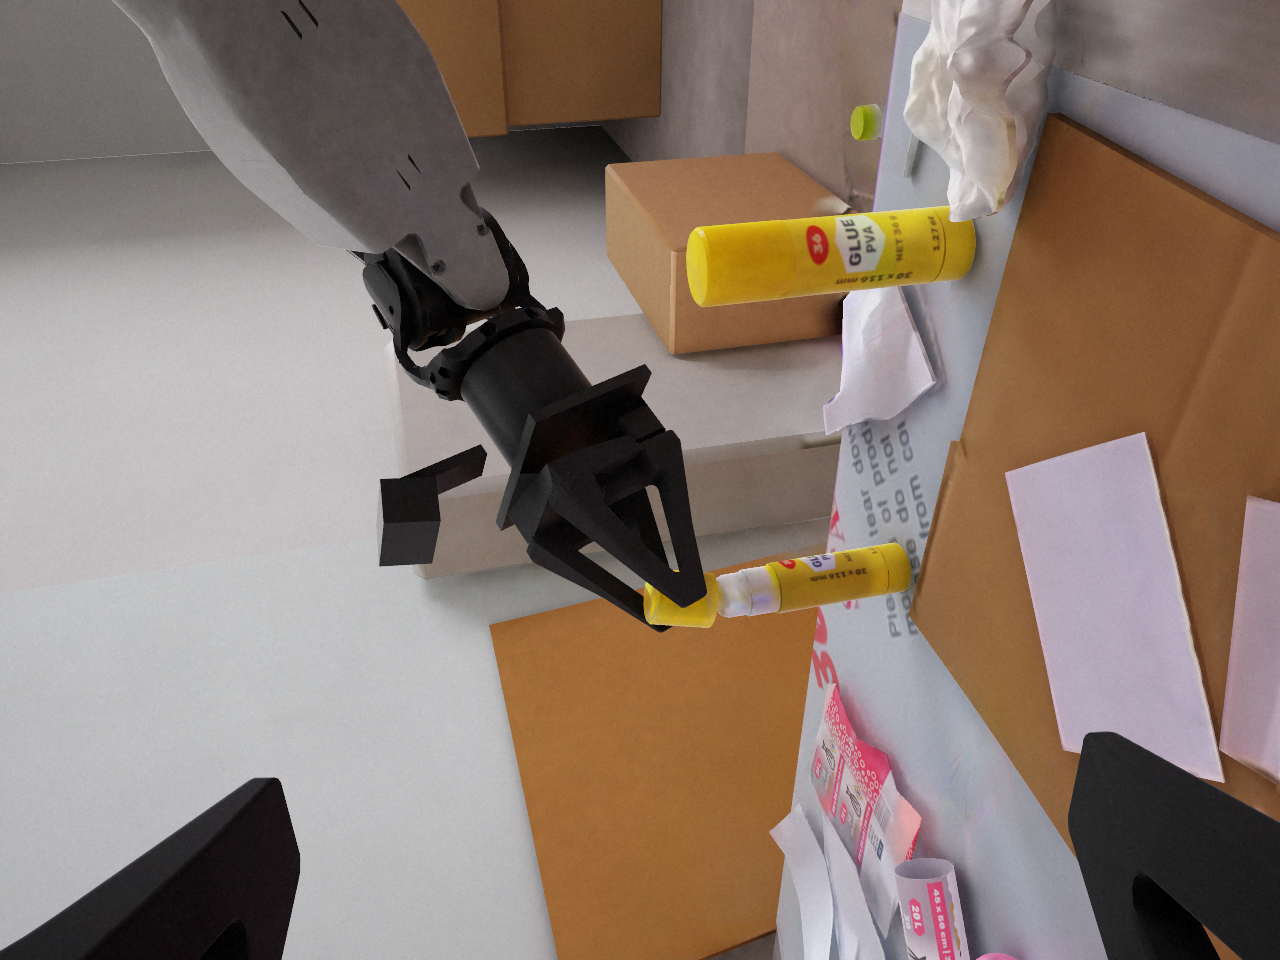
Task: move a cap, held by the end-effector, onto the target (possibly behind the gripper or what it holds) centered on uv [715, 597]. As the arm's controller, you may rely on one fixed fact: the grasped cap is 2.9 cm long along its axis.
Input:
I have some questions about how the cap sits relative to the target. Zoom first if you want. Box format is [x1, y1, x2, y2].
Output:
[610, 540, 740, 670]
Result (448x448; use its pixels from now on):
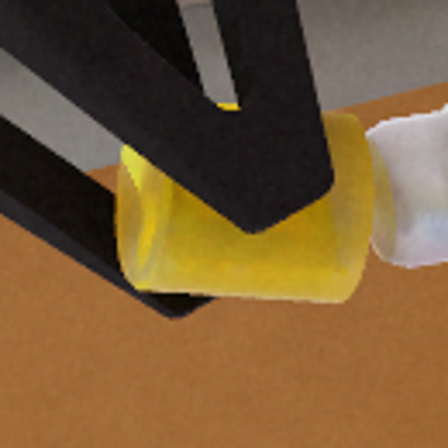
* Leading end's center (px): (343, 208)
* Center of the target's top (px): (365, 199)
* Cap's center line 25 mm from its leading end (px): (167, 195)
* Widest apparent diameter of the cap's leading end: 190 px
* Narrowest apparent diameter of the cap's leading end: 59 px
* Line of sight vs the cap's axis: 71.7°
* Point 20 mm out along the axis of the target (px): (227, 223)
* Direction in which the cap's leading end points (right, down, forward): [0.97, 0.10, 0.24]
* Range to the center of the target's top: 48.3 cm
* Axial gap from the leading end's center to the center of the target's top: 5 mm
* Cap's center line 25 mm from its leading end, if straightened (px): (167, 238)
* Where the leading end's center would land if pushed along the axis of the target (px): (379, 201)

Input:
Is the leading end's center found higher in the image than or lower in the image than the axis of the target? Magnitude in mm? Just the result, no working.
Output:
Lower, 1 mm

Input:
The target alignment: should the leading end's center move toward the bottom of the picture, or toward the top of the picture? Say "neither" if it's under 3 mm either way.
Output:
neither

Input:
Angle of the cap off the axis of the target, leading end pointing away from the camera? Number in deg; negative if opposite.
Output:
+3.6

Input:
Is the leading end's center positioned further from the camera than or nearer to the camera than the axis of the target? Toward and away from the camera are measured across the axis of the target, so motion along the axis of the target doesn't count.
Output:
Nearer
